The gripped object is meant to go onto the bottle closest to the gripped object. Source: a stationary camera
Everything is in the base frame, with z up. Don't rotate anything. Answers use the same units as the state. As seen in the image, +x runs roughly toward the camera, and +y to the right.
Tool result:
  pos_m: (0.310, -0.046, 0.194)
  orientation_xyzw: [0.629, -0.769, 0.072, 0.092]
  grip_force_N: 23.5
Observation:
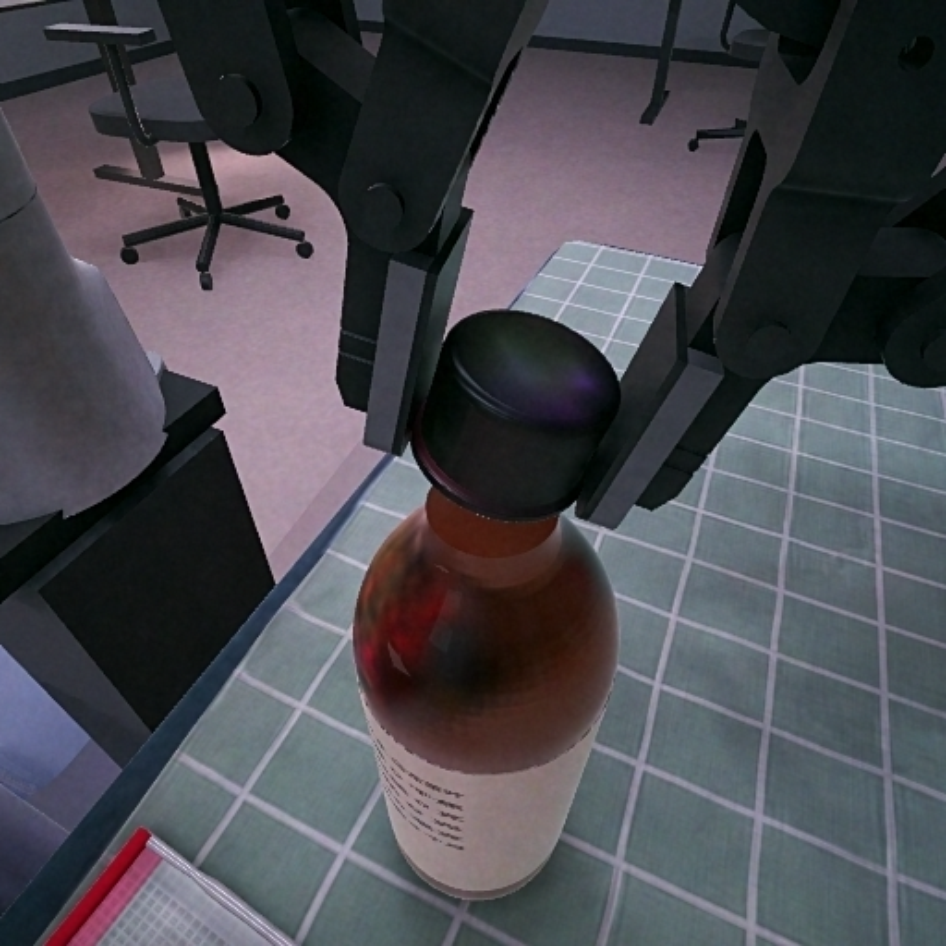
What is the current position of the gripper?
(0.310, -0.046, 0.194)

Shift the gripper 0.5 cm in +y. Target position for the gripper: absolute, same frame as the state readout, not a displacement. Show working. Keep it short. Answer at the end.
Now at (0.310, -0.046, 0.194)
Move by (0.000, 0.005, 0.000)
x: 0.310 + 0.000 = 0.310
y: -0.046 + 0.005 = -0.041
z: 0.194 + 0.000 = 0.194
So: (0.310, -0.041, 0.194)
